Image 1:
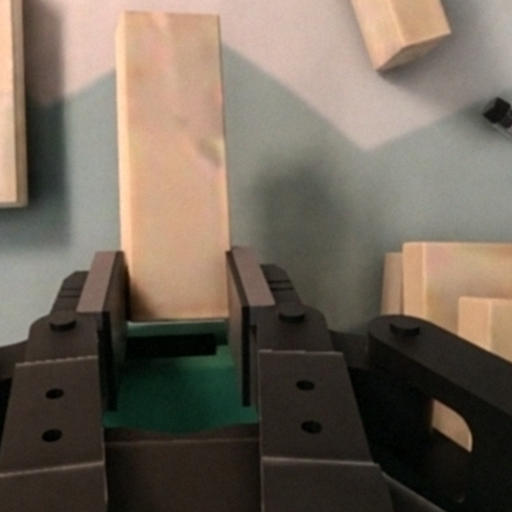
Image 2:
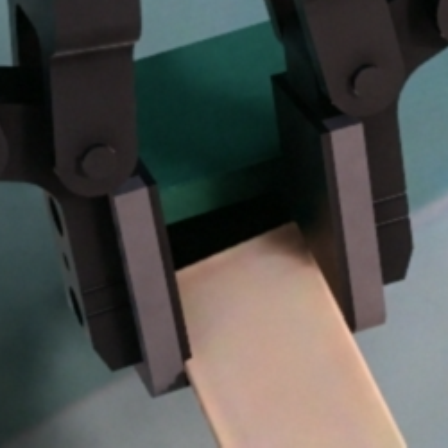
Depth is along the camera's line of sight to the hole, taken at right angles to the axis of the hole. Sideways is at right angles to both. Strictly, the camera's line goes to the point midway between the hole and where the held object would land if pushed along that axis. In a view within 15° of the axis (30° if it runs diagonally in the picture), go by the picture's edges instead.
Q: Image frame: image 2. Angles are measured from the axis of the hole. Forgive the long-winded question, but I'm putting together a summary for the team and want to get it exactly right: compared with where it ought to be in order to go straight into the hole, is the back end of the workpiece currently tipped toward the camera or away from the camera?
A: Away
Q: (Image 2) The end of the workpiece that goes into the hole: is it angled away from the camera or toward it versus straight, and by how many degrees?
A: Toward the camera, 14°
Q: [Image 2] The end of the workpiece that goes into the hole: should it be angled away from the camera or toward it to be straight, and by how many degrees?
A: Away from the camera, 14°
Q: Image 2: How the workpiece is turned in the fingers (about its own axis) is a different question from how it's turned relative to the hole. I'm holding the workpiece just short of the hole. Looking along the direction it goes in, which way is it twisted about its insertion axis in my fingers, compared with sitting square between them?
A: Counterclockwise
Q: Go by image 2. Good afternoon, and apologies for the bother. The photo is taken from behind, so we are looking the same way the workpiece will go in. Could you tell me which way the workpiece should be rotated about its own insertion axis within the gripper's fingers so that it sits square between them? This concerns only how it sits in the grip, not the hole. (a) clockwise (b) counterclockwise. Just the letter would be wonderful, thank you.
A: a
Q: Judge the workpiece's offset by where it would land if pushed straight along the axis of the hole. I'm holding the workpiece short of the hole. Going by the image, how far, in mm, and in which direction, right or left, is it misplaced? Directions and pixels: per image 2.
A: 4 mm, left
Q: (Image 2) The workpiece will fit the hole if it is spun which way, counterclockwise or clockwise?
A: clockwise
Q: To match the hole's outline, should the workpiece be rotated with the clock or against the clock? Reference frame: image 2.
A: with
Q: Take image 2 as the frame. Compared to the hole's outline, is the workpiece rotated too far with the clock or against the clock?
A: against
